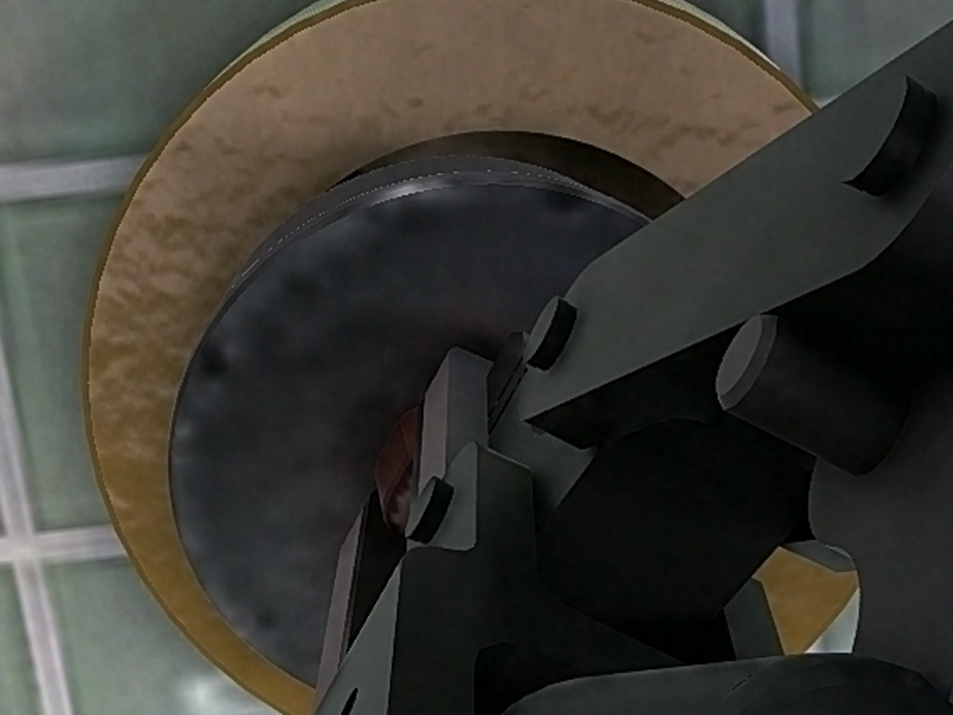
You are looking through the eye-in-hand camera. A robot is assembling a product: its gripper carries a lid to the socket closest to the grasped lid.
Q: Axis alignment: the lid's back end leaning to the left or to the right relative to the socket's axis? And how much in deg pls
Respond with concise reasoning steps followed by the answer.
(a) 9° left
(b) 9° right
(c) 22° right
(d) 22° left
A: Leading end at (451, 395)
10 mm back along its center line: (464, 436)
If it were straight, that would be at (449, 426)
The difference has a component of 15.2 px to the right
At about 9.61 px/mm, that's 15.2 / 9.61 = 1.6 mm
Its back end leans asin(1.6 / 10) = 9° that way, so its leading end points to the left
Answer: b

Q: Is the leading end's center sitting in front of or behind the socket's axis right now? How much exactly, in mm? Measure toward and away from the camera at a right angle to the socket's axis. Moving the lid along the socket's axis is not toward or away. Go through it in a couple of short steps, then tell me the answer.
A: Leading end at (451, 395), socket at (500, 401)
Gap along the axis ≈ 6.6 mm
Pushed straight in, it lands at (452, 377)
Its miss has a component of 22.8 px toward the viewer
Scale that way ≈ 8.4 px/mm
Offset = 22.8 / 8.4 = 2.7 mm
Answer: 2.7 mm in front

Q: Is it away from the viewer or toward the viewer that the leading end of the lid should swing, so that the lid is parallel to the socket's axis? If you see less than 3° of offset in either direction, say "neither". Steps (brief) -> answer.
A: If it were straight, the lid would be seen about 19° from end-on
It's seen about 27° from end-on
Its back end leans 27 - 19 = 8° away from the viewer, so its leading end points toward the viewer
Answer: Away
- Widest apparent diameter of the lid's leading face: 504 px
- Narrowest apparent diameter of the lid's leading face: 450 px
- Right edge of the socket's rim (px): (773, 410)
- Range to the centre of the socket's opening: 20.0 cm
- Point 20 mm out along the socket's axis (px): (500, 464)
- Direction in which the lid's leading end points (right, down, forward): [-0.13, -0.40, 0.91]
